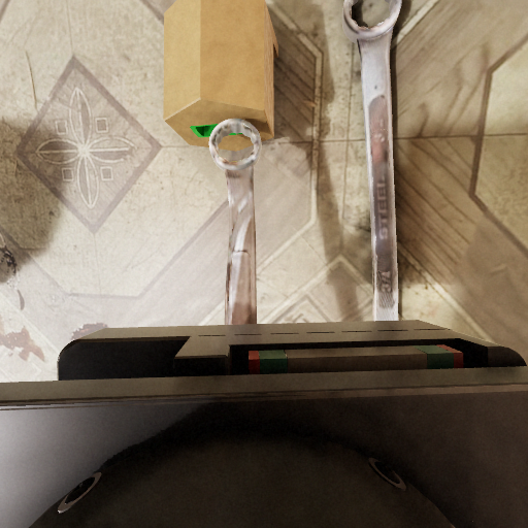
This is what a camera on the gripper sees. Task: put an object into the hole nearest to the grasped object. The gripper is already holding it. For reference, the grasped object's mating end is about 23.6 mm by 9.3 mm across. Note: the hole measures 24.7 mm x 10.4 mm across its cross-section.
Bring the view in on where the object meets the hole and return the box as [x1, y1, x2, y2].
[150, 60, 400, 310]
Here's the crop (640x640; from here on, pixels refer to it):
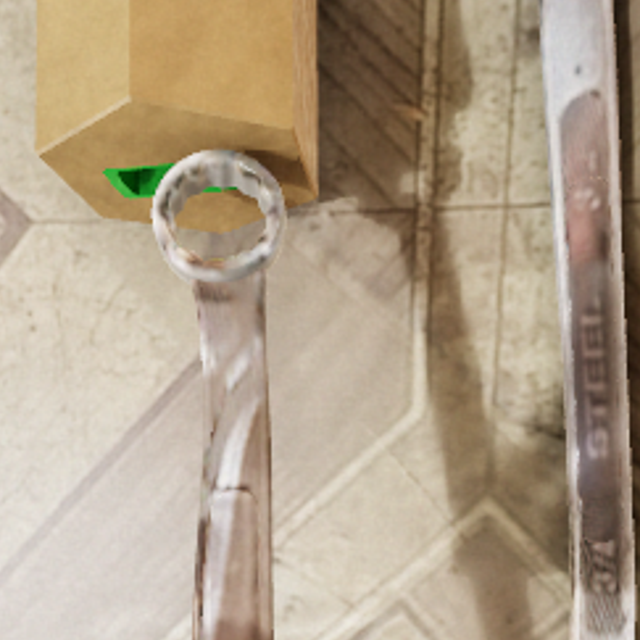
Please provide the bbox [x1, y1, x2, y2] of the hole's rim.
[113, 159, 253, 196]
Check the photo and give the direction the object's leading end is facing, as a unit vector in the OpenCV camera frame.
[-0.01, -1.00, 0.08]
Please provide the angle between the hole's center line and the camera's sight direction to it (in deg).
64.6 degrees
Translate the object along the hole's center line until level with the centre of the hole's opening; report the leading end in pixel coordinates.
(220, 154)
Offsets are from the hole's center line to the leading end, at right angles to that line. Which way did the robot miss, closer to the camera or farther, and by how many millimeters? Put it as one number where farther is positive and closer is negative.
-10.1 mm
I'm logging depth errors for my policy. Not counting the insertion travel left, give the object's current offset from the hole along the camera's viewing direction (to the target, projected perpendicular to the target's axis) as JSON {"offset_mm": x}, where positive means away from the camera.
{"offset_mm": -10.1}
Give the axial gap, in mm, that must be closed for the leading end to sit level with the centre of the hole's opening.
0.9 mm
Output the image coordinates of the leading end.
(220, 159)
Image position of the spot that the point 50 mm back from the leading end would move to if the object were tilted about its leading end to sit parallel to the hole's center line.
(220, 435)
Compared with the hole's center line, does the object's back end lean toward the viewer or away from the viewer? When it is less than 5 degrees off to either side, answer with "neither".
neither
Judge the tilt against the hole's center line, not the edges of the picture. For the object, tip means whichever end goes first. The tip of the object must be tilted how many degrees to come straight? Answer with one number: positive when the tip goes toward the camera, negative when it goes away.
+3.0°
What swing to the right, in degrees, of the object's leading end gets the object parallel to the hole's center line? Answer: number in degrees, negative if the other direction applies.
0.4
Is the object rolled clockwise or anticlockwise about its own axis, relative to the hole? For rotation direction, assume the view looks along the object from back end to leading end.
Clockwise
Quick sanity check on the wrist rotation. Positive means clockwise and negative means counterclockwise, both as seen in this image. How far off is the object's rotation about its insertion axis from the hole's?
11.9°
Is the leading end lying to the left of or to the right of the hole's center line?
Right
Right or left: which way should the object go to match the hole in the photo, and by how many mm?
Left, 6.5 mm
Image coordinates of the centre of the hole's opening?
(184, 178)
